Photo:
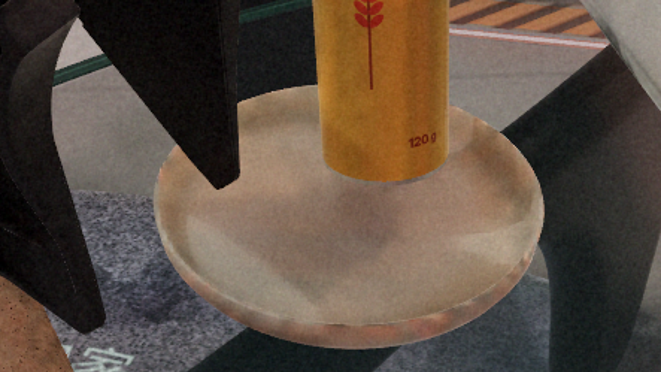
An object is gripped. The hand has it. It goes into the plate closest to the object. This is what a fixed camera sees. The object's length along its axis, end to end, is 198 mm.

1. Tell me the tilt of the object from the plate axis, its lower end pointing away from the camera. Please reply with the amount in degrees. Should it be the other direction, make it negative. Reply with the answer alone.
-10
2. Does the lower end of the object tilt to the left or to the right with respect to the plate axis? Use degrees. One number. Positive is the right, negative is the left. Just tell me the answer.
+2
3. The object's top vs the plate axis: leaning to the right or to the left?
left
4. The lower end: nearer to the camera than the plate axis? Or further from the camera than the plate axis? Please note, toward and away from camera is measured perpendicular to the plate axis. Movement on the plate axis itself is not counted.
further
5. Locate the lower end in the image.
x=385, y=155
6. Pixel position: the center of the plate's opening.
x=350, y=190
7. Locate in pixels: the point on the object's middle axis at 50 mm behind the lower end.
x=383, y=65
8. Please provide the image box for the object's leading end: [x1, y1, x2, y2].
[323, 127, 448, 186]
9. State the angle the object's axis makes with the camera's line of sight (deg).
62 degrees
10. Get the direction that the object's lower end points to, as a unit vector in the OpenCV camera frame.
[0.00, 0.83, 0.55]
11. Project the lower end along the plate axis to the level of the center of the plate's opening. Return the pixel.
x=385, y=177
